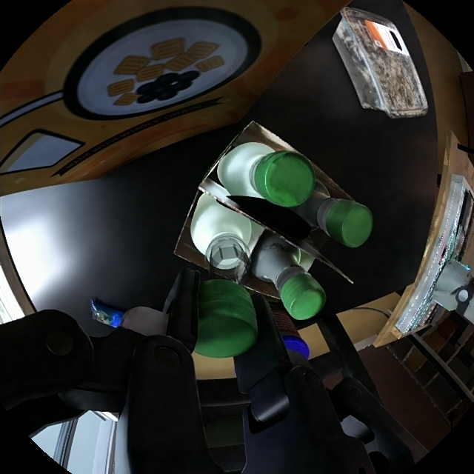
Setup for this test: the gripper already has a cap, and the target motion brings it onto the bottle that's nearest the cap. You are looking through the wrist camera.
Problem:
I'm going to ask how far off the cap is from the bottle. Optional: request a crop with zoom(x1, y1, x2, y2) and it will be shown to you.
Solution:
zoom(140, 250, 270, 380)
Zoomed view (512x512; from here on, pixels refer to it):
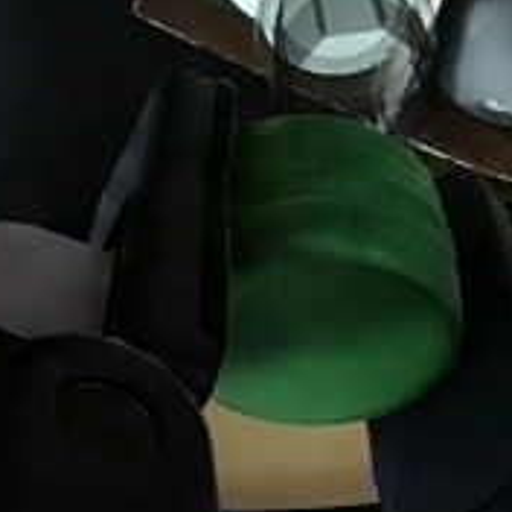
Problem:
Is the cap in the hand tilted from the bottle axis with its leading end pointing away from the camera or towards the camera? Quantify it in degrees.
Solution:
4 degrees towards
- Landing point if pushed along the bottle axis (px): [296, 101]
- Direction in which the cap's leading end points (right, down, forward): [-0.11, -0.41, 0.90]
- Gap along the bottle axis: 21 mm
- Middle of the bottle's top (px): [360, 95]
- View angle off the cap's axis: 44 degrees
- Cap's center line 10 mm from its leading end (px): [313, 288]
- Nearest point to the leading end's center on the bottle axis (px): [387, 203]
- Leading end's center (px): [308, 211]
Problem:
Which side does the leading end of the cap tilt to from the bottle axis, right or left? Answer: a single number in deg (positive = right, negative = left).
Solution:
3
